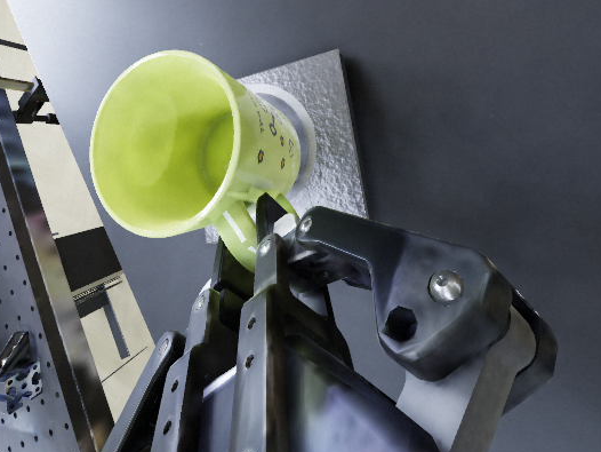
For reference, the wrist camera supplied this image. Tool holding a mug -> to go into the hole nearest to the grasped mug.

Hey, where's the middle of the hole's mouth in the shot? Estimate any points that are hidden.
(255, 146)
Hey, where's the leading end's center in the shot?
(248, 156)
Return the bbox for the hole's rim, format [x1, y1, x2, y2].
[210, 92, 307, 201]
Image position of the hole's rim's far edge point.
(210, 148)
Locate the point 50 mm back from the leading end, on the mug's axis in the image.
(211, 149)
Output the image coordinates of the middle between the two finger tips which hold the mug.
(256, 223)
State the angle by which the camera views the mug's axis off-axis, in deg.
26°
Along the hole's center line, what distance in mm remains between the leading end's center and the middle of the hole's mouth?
7.6 mm
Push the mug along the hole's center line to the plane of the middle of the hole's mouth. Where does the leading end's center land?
(253, 156)
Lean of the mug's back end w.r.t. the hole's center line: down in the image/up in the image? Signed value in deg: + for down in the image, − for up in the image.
-6
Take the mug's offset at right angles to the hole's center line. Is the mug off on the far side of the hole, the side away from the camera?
Yes
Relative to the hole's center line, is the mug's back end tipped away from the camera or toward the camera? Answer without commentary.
toward
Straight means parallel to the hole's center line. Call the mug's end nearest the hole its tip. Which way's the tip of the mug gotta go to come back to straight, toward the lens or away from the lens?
Toward
